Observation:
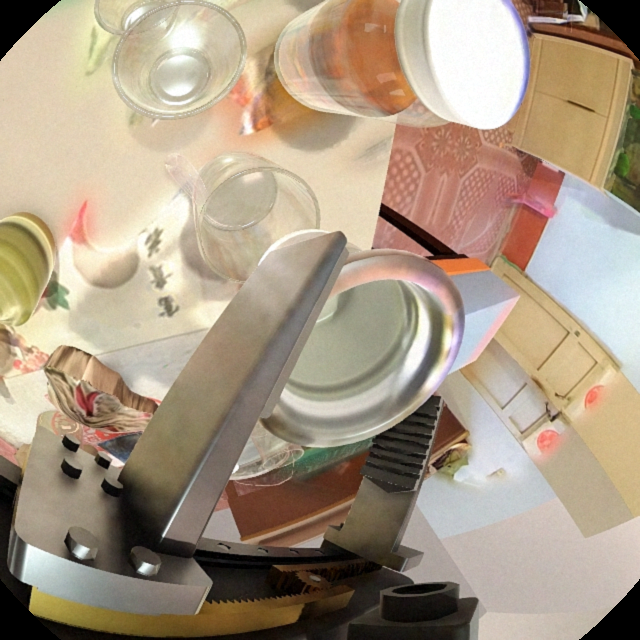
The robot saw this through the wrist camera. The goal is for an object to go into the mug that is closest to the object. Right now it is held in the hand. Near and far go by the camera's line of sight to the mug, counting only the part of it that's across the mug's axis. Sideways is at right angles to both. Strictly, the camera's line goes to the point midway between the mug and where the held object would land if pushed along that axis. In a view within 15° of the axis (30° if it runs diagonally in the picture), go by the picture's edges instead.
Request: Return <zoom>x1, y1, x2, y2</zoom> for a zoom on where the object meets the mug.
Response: <zoom>70, 160, 390, 480</zoom>
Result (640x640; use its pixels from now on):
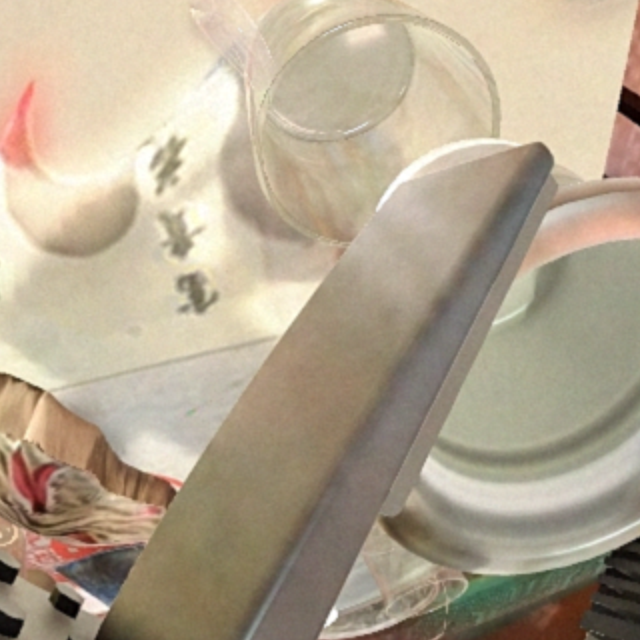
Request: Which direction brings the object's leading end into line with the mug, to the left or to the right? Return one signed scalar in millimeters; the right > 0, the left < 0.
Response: -4.4
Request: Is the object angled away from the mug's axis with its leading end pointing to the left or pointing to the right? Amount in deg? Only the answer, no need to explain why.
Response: 1° right
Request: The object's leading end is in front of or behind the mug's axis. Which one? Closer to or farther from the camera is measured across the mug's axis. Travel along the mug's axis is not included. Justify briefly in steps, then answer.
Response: Leading end at (474, 241), mug at (383, 141)
Gap along the axis ≈ 36.1 mm
Pushed straight in, it lands at (427, 177)
Its miss has a component of 54.2 px away from the viewer
Scale that way ≈ 2.88 px/mm
Offset = 54.2 / 2.88 = 18.8 mm
Final answer: behind
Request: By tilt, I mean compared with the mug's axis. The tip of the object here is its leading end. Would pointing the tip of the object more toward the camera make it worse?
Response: No
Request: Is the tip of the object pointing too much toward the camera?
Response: No
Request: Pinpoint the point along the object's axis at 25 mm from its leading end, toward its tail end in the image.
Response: (505, 286)
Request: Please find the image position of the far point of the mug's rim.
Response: (439, 218)
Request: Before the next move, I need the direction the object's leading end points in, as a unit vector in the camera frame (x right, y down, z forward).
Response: [-0.31, -0.50, 0.81]
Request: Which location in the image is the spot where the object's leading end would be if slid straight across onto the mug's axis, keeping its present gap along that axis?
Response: (425, 203)
